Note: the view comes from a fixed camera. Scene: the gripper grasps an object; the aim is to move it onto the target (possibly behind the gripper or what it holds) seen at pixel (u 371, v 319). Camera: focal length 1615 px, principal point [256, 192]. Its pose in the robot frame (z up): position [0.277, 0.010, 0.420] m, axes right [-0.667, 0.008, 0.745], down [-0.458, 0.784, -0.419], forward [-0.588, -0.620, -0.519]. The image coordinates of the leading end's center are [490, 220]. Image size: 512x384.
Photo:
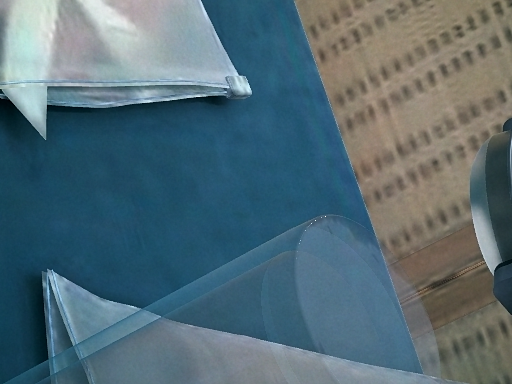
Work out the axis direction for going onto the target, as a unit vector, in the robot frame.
[0.00, 0.00, -1.00]
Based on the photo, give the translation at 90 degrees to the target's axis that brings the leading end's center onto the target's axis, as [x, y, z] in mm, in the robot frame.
[6.5, 19.1, 0.0]
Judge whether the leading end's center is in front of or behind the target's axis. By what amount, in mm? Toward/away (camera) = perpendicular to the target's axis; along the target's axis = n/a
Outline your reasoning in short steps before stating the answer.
Leading end at [490, 220], target at [371, 319]
Gap along the axis ≈ 39.1 mm
Pushed straight on, it lands at [381, 274]
Its miss has a component of 29.3 px away from the viewer
Scale that way ≈ 1.69 px/mm
Offset = 29.3 / 1.69 = 17.3 mm
So: behind, 17.3 mm
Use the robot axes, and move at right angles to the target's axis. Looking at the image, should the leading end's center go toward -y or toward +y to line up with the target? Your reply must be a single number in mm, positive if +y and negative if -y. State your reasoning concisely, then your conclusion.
Move toward the bottom of the picture ≈ 10.3 mm, along [-0.65, 0.76, 0.00]
Move away from the viewer ≈ -17.3 mm, along [-0.76, -0.65, 0.00]
y: 10.3 × 0.76 + -17.3 × -0.65 = 19.1 mm
So: 19.1
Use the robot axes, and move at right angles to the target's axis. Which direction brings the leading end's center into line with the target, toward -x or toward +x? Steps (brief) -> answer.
Move toward the bottom of the picture ≈ 10.3 mm, along [-0.65, 0.76, 0.00]
Move away from the viewer ≈ -17.3 mm, along [-0.76, -0.65, 0.00]
x: 10.3 × -0.65 + -17.3 × -0.76 = 6.5 mm
So: +x
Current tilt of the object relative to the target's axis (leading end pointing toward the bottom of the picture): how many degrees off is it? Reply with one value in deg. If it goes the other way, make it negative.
-15
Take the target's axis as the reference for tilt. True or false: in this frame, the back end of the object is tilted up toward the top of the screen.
False
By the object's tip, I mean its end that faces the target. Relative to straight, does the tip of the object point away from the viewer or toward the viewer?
toward
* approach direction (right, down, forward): [-0.75, 0.42, 0.52]
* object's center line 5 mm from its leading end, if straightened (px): [505, 212]
